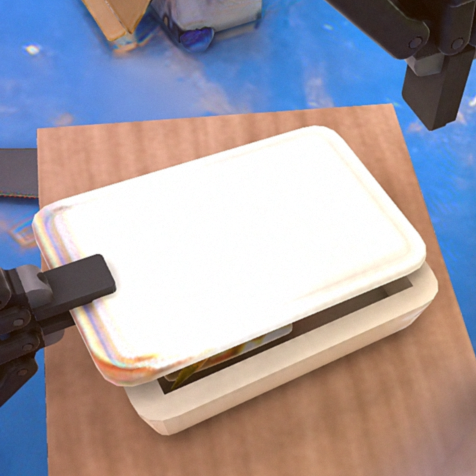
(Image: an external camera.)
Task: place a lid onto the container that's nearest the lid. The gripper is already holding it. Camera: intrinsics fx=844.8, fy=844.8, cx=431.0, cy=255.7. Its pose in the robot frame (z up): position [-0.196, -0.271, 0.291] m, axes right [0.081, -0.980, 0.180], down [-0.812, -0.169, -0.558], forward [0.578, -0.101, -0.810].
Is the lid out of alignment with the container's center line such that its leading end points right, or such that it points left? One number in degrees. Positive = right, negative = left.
0
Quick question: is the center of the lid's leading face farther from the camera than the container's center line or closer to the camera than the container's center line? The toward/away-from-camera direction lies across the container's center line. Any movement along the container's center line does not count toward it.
farther
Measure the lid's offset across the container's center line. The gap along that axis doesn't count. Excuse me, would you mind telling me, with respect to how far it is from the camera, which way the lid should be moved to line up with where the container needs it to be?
Nearer the camera
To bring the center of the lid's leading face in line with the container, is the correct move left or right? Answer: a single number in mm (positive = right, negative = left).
+12.0
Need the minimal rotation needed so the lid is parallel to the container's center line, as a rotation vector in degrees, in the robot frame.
[2, -6, 0]
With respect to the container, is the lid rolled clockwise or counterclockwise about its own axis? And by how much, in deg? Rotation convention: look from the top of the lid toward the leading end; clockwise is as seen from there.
1 degree counterclockwise
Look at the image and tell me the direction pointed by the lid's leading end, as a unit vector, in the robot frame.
[-0.10, -0.03, -0.99]
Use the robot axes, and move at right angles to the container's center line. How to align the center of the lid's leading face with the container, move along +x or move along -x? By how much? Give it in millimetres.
10.7 mm -x
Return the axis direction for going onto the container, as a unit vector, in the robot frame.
[0.00, 0.00, -1.00]
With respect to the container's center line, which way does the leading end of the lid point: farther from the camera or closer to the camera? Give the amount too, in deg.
6 degrees closer
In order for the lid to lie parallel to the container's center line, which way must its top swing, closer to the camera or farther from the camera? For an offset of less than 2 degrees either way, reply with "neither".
closer
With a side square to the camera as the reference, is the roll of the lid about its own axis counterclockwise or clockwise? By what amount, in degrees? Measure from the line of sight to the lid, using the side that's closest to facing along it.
24 degrees counterclockwise
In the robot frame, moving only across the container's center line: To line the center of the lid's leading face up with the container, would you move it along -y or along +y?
-y
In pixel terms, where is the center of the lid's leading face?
x=236, y=240
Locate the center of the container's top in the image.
x=259, y=271
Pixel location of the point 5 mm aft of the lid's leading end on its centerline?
x=236, y=234
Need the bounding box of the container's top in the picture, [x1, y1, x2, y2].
[57, 148, 449, 432]
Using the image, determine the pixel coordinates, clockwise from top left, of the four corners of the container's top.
x=57, y=247, x=348, y=148, x=449, y=294, x=143, y=432
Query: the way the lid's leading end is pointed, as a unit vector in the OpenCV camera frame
[-0.16, 0.64, 0.75]
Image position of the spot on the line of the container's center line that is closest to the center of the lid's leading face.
x=259, y=262
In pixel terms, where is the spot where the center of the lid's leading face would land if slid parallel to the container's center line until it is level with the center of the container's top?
x=236, y=250
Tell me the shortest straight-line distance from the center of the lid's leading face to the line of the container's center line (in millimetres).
18.0
